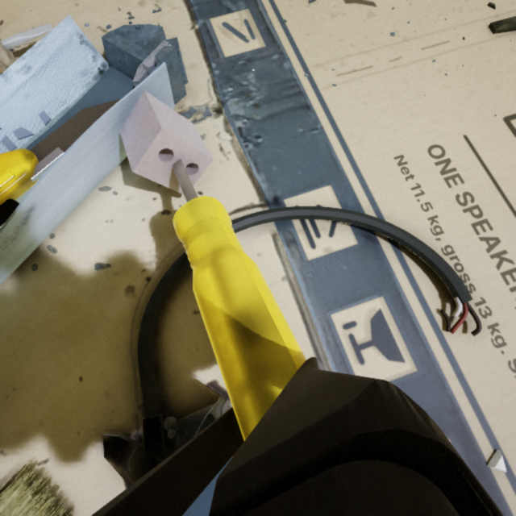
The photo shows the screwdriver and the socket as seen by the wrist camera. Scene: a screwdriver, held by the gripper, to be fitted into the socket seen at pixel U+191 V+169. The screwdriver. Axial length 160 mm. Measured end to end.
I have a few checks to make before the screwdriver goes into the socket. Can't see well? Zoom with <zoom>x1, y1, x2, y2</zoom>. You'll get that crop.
<zoom>110, 130, 210, 230</zoom>
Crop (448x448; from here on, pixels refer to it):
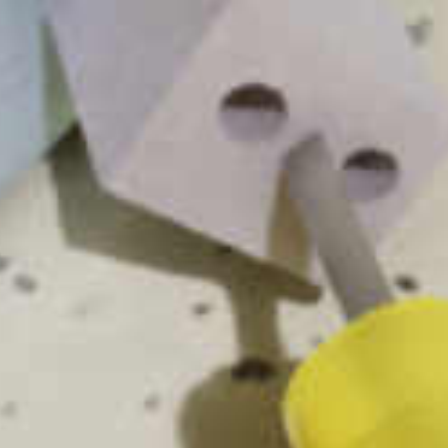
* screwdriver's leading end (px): (299, 145)
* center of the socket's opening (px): (368, 176)
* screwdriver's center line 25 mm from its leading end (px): (351, 265)
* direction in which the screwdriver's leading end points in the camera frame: [-0.39, -0.74, 0.55]
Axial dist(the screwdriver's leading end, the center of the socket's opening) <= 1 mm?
yes
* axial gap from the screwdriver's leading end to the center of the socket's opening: 0.3 mm
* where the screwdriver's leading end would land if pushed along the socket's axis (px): (299, 144)
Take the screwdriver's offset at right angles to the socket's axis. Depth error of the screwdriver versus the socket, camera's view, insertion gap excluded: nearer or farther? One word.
nearer
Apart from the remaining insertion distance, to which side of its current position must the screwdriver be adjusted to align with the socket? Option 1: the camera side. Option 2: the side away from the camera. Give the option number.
2
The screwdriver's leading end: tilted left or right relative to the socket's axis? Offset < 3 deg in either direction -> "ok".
ok
